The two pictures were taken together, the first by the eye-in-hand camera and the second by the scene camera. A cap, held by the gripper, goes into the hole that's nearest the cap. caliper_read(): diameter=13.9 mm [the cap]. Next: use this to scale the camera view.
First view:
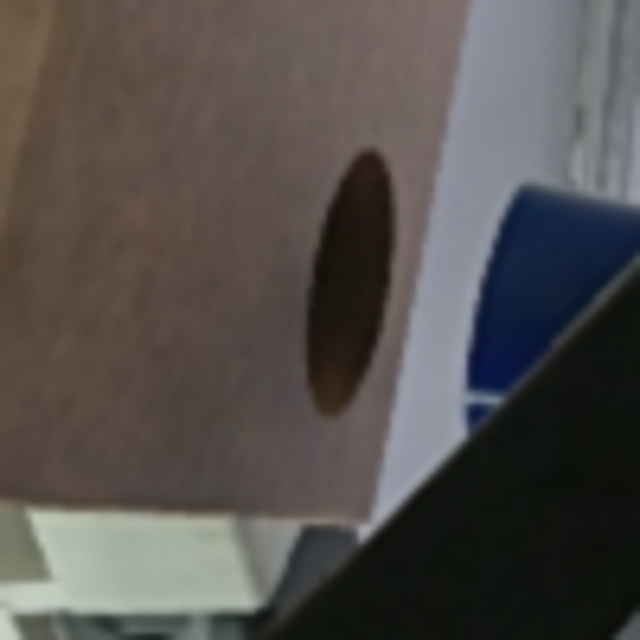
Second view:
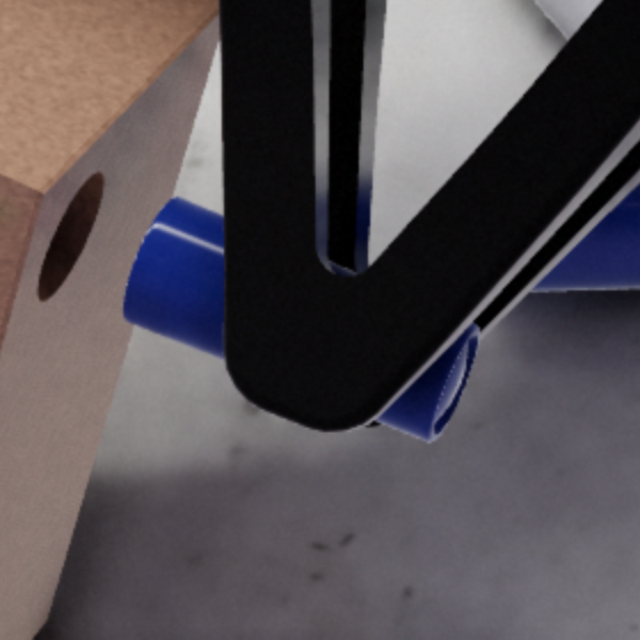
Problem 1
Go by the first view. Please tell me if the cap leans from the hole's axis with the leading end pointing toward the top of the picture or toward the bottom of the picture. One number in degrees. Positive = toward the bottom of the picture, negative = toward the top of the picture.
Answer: -3

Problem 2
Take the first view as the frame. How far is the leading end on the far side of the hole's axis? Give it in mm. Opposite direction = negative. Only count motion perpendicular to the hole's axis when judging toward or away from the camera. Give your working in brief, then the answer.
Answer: The first view: leading end at (502, 311), hole at (353, 284)
The second view: leading end at (152, 258), hole at (71, 236)
Let g be the gap along the axis, d the offset away from the first view's camera, and s the offset downward in the first view
s ≈ 0.3 mm
In the first view it looks 7.6 mm out along the axis: 0.96 g + 0.28 d = 7.6
In the second view it looks -1.4 mm across the axis (down is positive): 0.67 d - 0.74 s = -1.4
Solving: g = 8.4 mm, d = -1.8 mm
Answer: -1.8
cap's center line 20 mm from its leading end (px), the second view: (329, 332)
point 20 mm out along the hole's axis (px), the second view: (244, 317)
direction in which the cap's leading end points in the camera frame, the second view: [-0.90, -0.36, 0.24]
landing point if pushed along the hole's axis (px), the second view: (79, 225)
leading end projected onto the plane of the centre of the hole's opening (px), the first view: (343, 288)

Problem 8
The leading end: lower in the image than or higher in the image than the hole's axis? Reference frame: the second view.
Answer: higher

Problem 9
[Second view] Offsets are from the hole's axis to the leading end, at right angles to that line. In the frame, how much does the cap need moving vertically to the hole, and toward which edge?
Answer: 1.4 mm, toward the bottom edge

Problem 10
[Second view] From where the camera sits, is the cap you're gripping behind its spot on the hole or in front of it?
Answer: Behind

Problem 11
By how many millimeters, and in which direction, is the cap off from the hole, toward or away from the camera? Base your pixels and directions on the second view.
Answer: 1.2 mm away from the camera
